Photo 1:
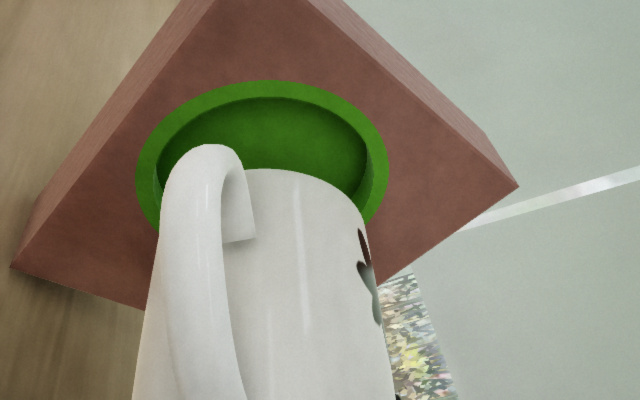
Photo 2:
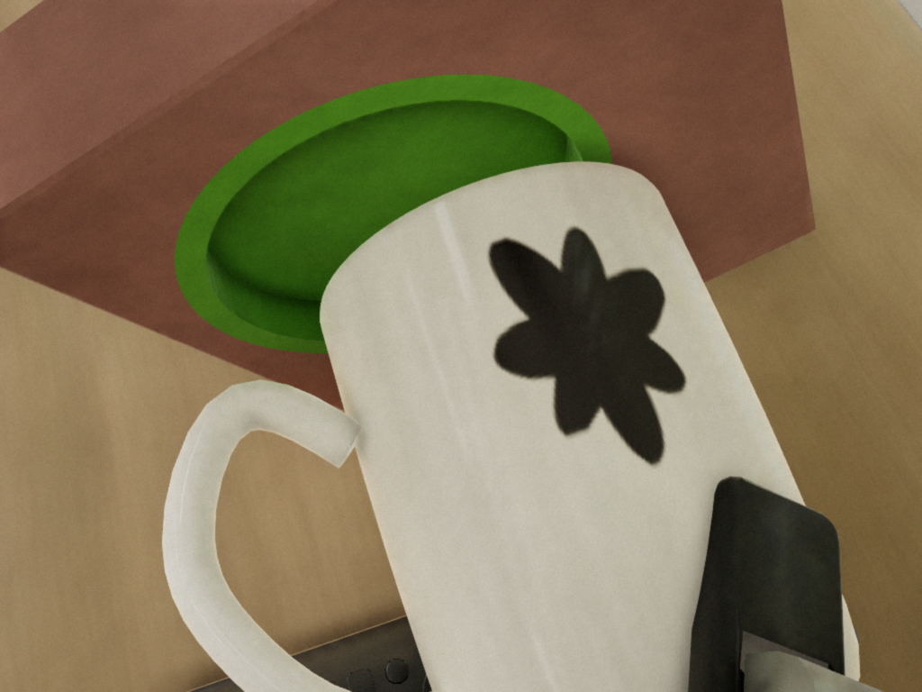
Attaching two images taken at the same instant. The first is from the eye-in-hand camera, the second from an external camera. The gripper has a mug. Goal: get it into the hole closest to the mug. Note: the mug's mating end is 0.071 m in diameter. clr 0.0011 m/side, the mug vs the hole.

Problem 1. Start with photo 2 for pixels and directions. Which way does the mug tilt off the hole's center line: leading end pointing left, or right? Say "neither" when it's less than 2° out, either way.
neither

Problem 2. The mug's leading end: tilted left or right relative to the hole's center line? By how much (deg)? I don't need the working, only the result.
1° left

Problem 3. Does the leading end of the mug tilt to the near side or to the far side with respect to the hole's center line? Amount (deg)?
5° to the near side

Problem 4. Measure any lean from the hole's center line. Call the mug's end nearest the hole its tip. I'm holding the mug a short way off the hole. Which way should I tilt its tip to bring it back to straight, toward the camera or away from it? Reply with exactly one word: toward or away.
away

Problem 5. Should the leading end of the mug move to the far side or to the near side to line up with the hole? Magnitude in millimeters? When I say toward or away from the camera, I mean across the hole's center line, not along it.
11.3 mm to the near side
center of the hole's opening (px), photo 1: (267, 190)
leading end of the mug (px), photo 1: (265, 240)
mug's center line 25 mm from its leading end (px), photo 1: (265, 301)
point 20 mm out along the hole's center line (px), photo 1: (271, 234)
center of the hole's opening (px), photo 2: (403, 241)
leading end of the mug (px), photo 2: (491, 269)
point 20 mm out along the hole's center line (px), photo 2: (432, 330)
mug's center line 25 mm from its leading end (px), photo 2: (534, 382)
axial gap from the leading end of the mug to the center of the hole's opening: 5.8 mm
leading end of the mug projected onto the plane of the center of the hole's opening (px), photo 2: (483, 246)
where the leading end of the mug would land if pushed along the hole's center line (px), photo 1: (263, 227)

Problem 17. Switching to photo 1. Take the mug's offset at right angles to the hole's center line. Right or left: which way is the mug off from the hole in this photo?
It's off to the left.

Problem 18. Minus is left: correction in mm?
2.4 mm
